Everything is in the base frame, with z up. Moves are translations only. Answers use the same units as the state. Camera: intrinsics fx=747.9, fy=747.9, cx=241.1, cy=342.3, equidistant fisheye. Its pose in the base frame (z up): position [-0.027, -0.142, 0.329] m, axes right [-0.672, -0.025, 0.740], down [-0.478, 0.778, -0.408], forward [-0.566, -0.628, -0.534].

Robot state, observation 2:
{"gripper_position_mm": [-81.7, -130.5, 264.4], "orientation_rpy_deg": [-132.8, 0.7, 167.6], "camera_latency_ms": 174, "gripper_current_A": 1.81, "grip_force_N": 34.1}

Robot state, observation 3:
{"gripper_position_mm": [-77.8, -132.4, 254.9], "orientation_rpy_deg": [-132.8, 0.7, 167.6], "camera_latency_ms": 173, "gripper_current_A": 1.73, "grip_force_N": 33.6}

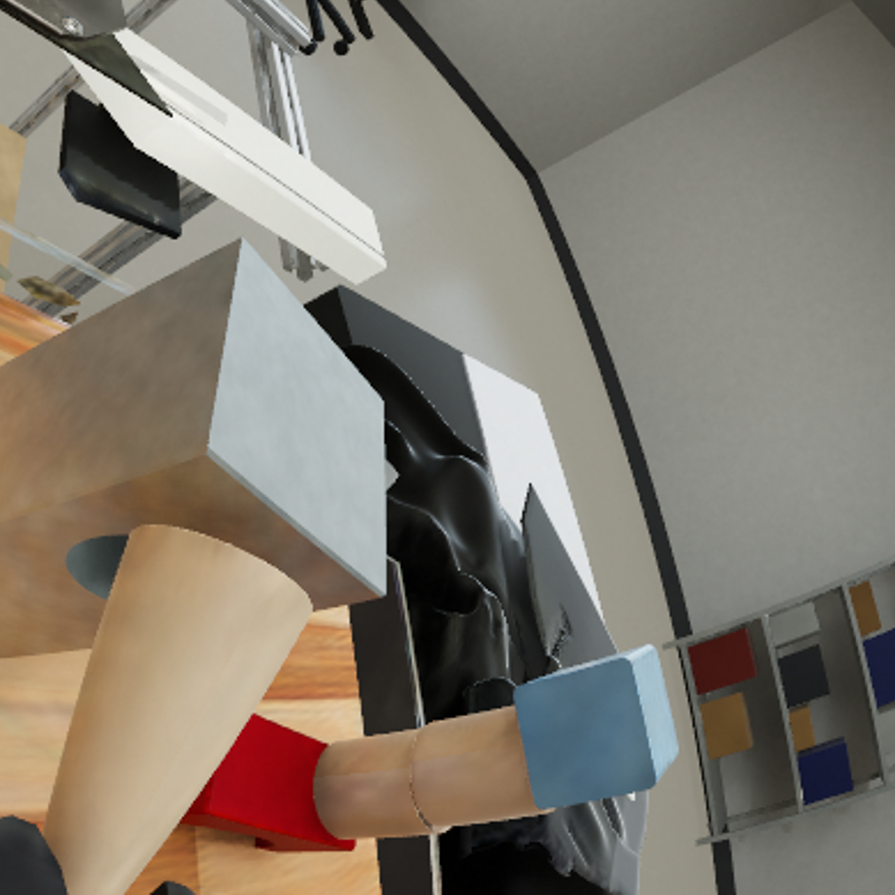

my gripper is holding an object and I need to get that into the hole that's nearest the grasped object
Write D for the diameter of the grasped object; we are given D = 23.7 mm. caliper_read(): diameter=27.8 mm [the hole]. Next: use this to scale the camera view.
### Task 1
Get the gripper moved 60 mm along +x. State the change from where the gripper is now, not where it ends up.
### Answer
[60.0, 0.0, 0.0]
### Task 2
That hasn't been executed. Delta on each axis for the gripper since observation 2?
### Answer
[3.9, -1.9, -9.5]
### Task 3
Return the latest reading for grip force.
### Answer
33.6 N
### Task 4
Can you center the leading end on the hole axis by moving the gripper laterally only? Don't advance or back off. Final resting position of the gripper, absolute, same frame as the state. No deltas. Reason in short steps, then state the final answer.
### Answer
Now at [-77.8, -132.4, 254.9]
Move by [-8.3, 1.0, -22.9]
x: -77.8 - 8.3 = -86.1
y: -132.4 + 1.0 = -131.4
z: 254.9 - 22.9 = 232.0
So: [-86.1, -131.4, 232.0]
